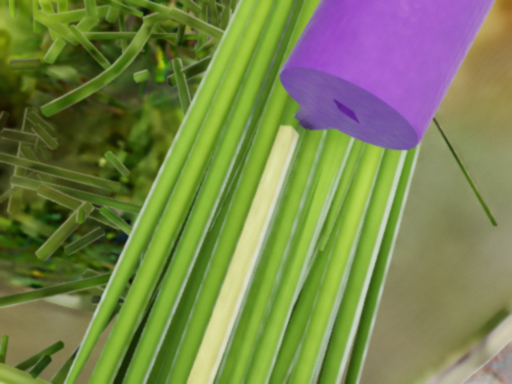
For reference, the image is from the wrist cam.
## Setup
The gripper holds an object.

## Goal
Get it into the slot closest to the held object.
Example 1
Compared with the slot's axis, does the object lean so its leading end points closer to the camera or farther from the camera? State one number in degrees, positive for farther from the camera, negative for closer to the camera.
2
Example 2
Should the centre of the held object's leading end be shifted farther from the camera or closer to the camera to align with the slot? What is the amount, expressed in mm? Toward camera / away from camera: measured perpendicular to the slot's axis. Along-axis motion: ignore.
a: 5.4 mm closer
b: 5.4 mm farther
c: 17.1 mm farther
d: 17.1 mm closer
a
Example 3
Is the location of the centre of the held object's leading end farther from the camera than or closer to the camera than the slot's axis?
Farther
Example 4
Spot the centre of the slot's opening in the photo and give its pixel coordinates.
(346, 111)
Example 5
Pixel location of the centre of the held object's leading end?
(291, 126)
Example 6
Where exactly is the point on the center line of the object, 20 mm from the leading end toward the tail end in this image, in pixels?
(249, 236)
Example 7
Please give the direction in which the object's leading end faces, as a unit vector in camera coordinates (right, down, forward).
[0.36, -0.92, 0.13]
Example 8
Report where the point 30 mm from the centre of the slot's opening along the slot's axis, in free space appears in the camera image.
(255, 276)
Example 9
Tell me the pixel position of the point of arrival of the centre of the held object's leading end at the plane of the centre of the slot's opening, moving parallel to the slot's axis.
(305, 100)
